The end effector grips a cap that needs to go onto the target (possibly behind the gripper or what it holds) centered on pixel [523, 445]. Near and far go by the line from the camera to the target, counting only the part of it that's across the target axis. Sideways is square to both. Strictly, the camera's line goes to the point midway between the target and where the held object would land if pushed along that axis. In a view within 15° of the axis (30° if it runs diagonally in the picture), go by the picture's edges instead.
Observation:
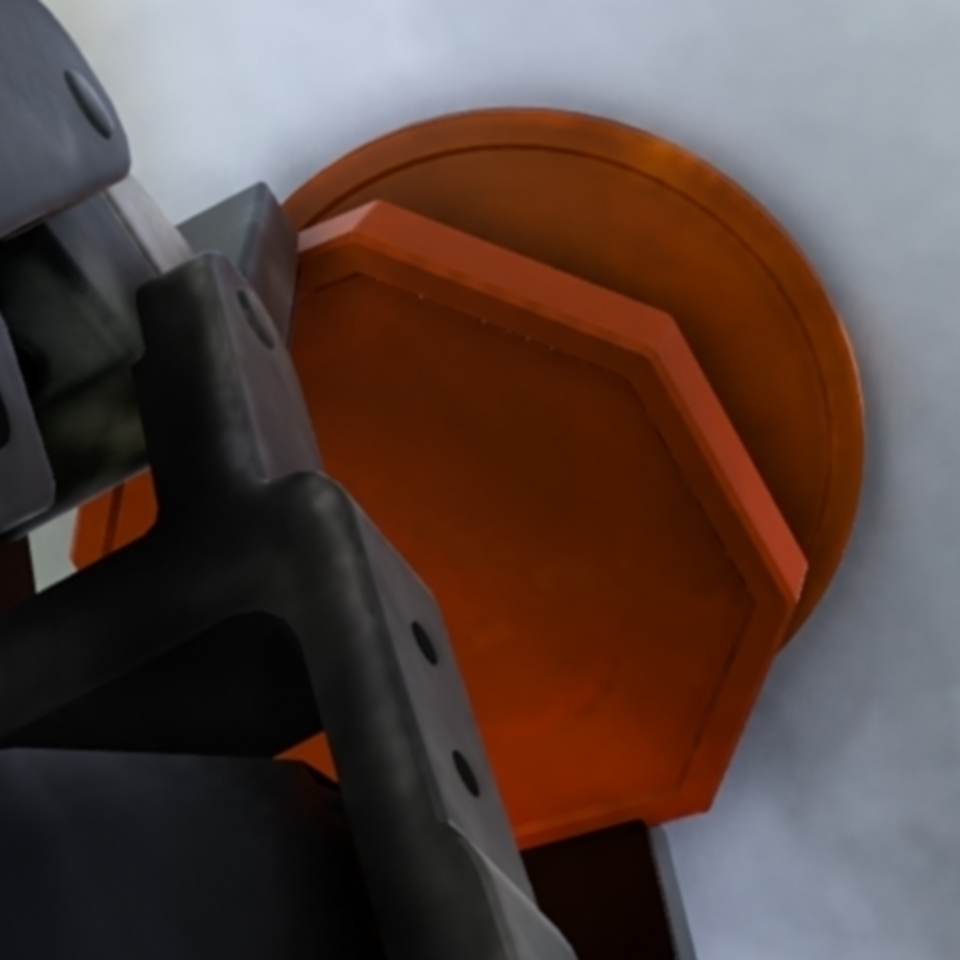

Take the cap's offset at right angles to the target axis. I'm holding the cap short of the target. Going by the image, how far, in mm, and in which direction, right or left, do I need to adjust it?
2.9 mm, right

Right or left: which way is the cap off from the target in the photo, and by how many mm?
Left, 2.9 mm

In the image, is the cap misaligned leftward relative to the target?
Yes

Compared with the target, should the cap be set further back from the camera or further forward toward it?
Further forward

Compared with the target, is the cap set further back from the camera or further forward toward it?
Further back

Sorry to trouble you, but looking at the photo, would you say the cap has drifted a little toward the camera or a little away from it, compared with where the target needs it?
away

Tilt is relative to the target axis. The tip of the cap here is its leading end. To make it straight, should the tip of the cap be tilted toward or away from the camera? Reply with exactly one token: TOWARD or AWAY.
AWAY
